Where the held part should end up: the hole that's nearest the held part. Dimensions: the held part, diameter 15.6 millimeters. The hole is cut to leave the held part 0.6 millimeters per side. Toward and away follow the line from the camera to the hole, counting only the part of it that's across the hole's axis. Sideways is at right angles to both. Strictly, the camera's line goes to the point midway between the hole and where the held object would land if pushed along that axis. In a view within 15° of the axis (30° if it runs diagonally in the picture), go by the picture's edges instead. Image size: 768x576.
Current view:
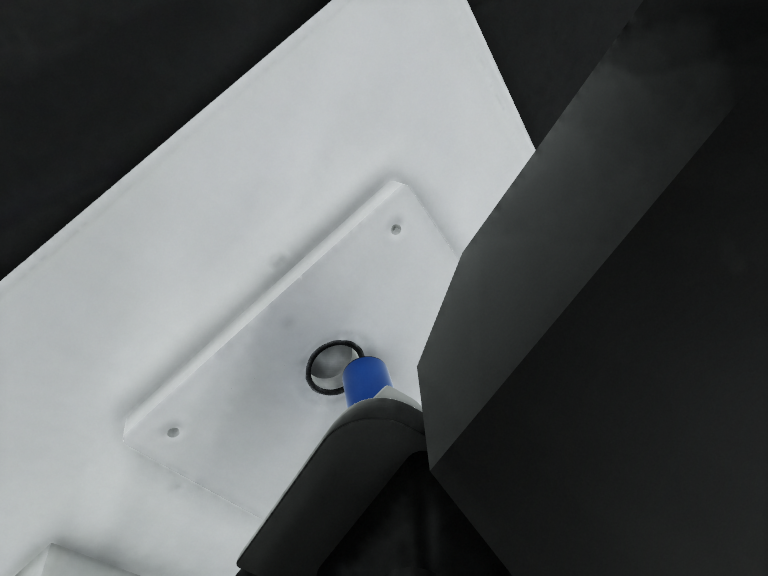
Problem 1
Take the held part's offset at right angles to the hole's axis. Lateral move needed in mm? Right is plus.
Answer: -6.8 mm
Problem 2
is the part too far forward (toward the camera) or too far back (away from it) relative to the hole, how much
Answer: too far back, 7.2 mm
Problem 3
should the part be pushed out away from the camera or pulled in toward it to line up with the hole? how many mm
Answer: pulled in toward the camera, 7.2 mm
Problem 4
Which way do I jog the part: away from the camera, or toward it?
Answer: toward
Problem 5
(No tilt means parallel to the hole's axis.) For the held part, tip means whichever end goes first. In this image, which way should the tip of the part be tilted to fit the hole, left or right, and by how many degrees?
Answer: Left, 13 degrees
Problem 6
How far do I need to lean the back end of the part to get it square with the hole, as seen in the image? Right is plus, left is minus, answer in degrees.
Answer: 13°
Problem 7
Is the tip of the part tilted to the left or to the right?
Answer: The tip is tilted to the right.
